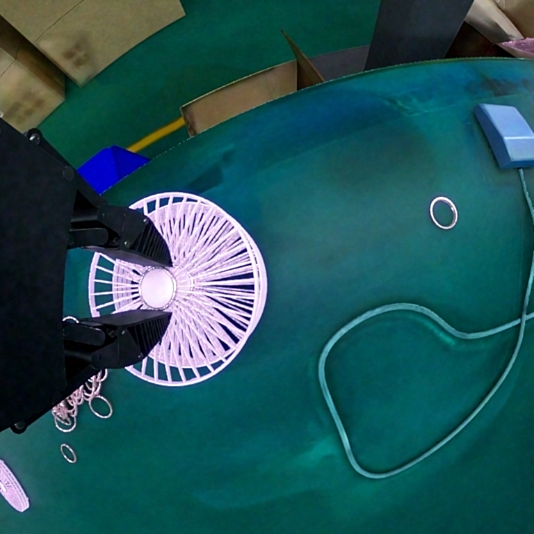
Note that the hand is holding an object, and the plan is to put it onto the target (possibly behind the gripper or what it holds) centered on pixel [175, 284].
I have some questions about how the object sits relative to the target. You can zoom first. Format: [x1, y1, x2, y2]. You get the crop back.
[70, 170, 360, 460]
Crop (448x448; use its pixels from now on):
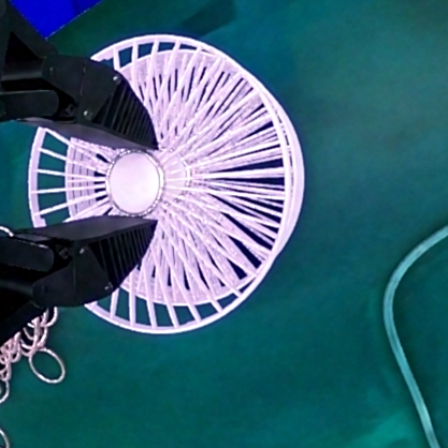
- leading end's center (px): [145, 183]
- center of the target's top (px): [163, 176]
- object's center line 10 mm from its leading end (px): [135, 183]
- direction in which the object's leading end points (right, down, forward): [0.12, 0.09, 0.99]
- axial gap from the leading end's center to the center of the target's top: 0.0229 m
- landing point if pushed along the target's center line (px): [165, 183]

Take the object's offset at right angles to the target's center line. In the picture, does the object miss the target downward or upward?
It misses downward in the picture.

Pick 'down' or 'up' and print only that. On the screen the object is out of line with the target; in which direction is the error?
down

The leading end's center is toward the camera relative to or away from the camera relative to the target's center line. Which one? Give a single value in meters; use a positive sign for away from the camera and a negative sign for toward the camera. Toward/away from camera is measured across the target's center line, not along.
-0.0017

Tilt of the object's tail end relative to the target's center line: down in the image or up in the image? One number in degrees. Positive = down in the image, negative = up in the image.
-1
